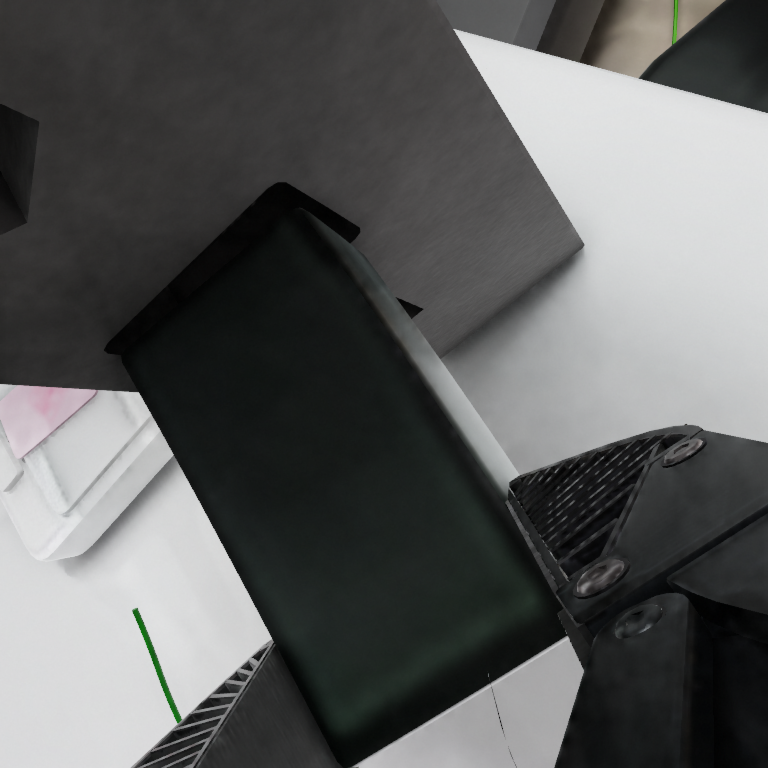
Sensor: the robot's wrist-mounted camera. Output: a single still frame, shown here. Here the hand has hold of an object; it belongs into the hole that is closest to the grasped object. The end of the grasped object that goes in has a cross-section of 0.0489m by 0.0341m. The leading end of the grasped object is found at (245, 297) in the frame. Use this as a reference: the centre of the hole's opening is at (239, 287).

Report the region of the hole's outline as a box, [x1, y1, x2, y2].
[97, 177, 365, 366]

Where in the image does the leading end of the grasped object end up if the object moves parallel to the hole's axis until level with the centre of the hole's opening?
(243, 293)

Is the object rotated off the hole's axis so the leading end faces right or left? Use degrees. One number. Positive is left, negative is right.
0

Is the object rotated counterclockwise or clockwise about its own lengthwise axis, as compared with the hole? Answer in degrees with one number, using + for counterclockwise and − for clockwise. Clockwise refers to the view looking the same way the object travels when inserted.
-5

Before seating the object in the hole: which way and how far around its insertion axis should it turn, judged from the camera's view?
counterclockwise 5°

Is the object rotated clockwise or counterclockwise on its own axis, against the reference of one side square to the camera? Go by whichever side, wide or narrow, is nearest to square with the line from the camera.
counterclockwise

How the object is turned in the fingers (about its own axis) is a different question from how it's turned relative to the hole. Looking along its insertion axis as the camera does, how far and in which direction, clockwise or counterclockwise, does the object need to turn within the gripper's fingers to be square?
It needs to turn 8° clockwise in the fingers.

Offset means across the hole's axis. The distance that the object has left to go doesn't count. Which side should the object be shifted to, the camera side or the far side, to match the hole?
The camera side, 3.0 mm.

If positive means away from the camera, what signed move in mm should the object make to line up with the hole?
-3.0 mm

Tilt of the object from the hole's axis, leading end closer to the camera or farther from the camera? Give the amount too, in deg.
0 degrees
